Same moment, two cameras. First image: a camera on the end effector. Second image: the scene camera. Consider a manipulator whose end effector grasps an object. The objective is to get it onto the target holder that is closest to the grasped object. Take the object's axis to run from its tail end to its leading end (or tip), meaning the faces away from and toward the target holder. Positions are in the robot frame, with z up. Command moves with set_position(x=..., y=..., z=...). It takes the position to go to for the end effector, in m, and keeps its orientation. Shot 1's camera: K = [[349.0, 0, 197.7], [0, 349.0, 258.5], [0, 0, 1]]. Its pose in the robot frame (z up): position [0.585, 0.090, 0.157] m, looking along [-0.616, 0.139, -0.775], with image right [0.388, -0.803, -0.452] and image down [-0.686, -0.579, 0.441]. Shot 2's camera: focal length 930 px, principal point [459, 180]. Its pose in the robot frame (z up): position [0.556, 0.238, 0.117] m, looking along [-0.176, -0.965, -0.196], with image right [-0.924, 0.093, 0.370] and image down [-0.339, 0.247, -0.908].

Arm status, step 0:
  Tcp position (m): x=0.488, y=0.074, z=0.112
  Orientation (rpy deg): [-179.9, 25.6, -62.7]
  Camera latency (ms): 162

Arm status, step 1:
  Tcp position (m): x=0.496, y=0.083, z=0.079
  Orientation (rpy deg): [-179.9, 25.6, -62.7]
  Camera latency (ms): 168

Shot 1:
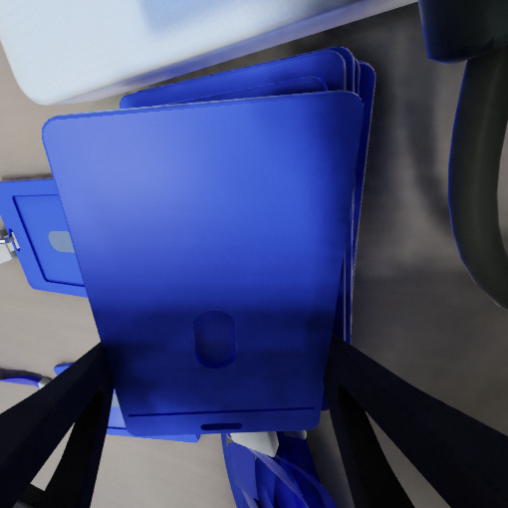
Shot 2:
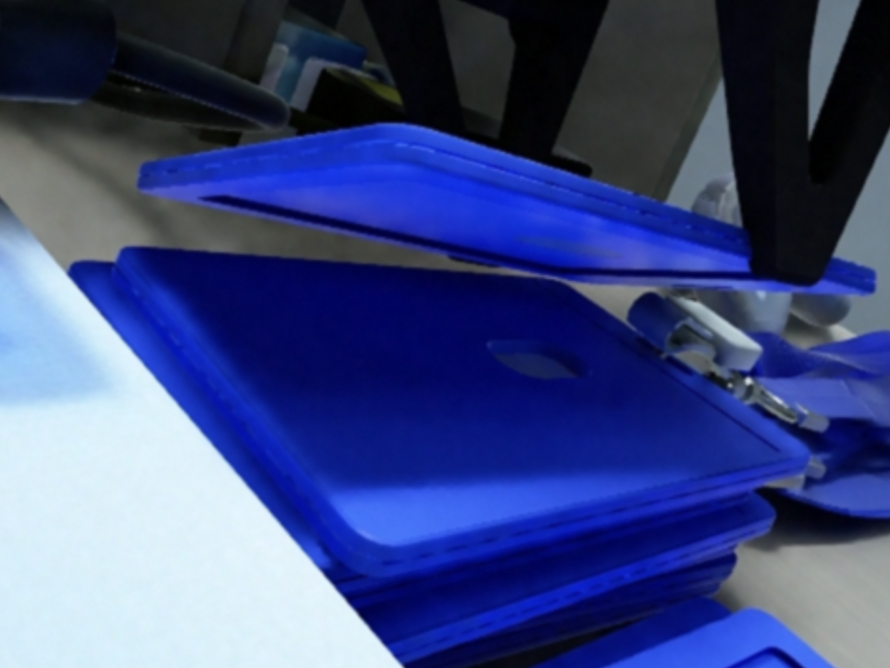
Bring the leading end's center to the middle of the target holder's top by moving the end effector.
set_position(x=0.493, y=0.087, z=0.060)
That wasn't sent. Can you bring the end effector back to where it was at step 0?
set_position(x=0.488, y=0.074, z=0.112)
